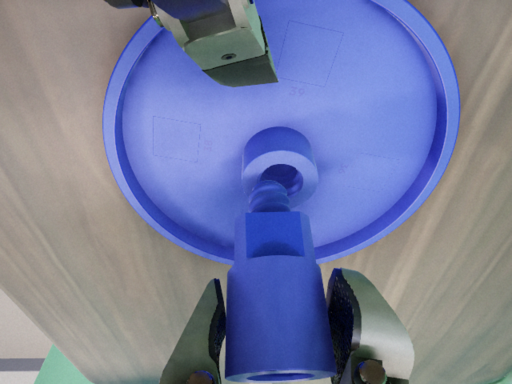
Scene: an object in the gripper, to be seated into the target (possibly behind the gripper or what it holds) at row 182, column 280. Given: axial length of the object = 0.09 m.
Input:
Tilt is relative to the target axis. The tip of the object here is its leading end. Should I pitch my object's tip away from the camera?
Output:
Yes.
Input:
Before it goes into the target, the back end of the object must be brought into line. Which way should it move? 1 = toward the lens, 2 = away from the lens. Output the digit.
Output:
1
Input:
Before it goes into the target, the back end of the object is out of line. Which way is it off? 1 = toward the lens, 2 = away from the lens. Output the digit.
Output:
2
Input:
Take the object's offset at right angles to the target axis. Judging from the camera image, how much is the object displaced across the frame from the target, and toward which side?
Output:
7 mm toward the left
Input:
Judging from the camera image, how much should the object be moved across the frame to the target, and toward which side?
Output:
7 mm toward the right
